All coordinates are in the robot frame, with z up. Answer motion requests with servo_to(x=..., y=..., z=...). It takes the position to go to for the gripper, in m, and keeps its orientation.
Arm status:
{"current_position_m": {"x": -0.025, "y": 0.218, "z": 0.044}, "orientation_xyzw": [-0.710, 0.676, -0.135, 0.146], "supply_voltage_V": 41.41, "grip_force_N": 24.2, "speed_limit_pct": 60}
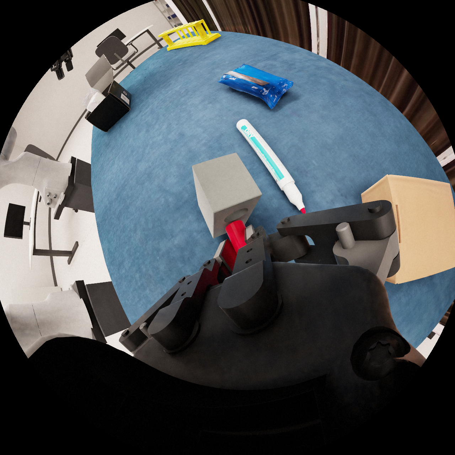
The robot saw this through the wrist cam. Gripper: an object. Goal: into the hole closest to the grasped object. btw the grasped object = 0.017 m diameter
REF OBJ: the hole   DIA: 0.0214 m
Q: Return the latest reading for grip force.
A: 24.2 N
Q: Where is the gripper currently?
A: {"x": -0.025, "y": 0.218, "z": 0.044}
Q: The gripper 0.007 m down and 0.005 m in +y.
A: servo_to(x=-0.025, y=0.223, z=0.037)
